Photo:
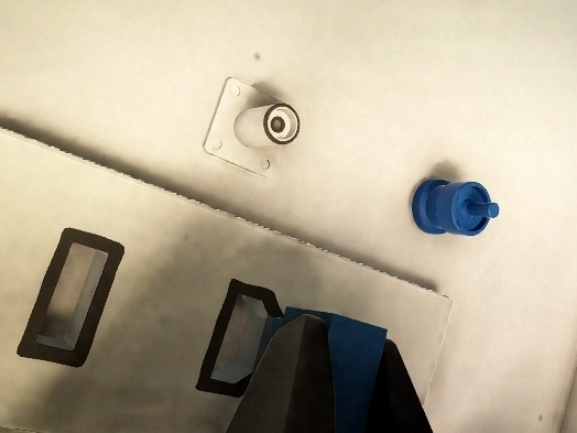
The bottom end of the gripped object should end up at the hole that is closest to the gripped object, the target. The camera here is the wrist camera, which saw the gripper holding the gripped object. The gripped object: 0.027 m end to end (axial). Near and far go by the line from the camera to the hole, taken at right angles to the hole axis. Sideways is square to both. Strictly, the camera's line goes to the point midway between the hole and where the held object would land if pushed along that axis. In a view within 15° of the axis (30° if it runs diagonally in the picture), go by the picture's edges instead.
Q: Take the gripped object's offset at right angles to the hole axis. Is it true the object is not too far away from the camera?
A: No
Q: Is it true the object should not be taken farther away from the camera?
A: Yes
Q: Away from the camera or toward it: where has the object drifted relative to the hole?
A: Away from it
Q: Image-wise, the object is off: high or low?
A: Low
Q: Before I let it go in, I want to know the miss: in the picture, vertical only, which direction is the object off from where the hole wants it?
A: Down
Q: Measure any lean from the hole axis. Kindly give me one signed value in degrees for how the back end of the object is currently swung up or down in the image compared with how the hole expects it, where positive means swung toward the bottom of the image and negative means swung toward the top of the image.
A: -5°
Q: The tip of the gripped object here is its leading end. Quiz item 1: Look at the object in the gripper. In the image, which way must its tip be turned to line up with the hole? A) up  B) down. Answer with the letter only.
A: A
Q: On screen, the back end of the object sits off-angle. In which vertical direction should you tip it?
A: Down
